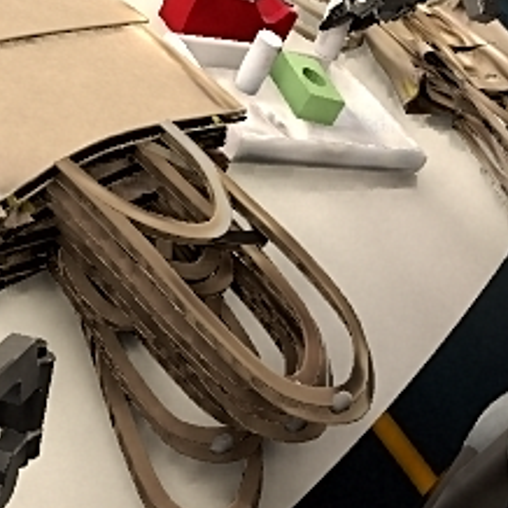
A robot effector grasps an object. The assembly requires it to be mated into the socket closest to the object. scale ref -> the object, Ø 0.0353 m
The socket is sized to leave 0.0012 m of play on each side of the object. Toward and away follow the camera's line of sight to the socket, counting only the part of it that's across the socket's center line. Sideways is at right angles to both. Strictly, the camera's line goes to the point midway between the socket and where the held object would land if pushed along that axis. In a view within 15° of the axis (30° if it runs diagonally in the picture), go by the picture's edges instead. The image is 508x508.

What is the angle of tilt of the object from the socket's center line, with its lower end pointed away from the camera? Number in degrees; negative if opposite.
-5
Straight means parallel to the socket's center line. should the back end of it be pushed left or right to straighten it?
right
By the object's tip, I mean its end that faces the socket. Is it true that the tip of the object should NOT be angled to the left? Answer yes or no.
no
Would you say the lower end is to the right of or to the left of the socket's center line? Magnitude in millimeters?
Can't tell exactly from this view: probably between 5.0 mm left and 8.0 mm right. A closer look or another angle would help.
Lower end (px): (324, 54)
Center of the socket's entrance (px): (314, 77)
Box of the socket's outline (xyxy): [302, 67, 326, 86]
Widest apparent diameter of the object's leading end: 26 px
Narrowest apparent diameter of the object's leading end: 7 px
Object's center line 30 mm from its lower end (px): (332, 33)
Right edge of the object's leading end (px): (336, 60)
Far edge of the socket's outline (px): (316, 72)
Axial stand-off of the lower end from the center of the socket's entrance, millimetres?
Hard to tell from this far: about 19 to 137 mm. A closer look would help.
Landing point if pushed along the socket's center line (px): (312, 75)
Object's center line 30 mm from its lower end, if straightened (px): (335, 35)
